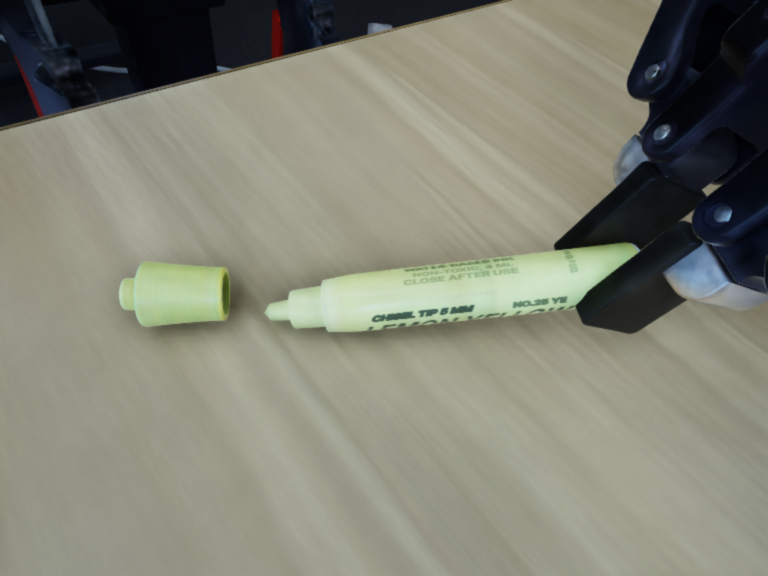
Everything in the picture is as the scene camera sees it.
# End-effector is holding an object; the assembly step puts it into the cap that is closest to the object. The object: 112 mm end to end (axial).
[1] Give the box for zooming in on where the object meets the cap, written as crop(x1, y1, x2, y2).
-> crop(170, 200, 370, 400)
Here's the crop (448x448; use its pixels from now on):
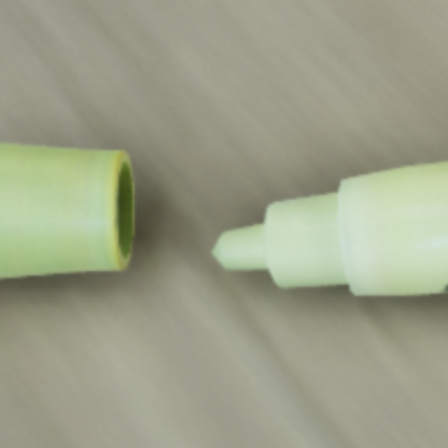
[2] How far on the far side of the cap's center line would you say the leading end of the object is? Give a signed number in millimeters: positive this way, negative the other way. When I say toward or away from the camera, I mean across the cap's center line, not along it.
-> 4
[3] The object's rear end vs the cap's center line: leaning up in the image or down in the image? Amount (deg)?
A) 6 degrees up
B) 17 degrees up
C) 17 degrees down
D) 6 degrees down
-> A
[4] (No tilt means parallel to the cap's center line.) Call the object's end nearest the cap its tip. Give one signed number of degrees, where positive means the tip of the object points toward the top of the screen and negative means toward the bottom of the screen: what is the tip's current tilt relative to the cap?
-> -6
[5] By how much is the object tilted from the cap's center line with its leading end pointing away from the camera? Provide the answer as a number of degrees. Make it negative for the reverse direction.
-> 12
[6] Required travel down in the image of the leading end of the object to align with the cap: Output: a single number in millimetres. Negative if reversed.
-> -6
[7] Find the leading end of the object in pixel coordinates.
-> (211, 252)
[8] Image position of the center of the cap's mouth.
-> (125, 210)
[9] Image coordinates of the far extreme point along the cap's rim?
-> (132, 211)
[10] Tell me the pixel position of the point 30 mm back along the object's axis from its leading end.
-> (428, 228)
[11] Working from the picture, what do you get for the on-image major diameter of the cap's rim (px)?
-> 97 px
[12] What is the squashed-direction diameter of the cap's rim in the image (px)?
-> 16 px
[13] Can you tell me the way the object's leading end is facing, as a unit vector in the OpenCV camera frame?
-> [-0.99, 0.11, 0.03]
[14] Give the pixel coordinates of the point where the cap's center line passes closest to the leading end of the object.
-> (208, 209)
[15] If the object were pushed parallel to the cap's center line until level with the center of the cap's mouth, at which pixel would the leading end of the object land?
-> (130, 253)
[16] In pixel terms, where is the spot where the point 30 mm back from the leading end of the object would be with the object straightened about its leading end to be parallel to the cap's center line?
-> (429, 249)
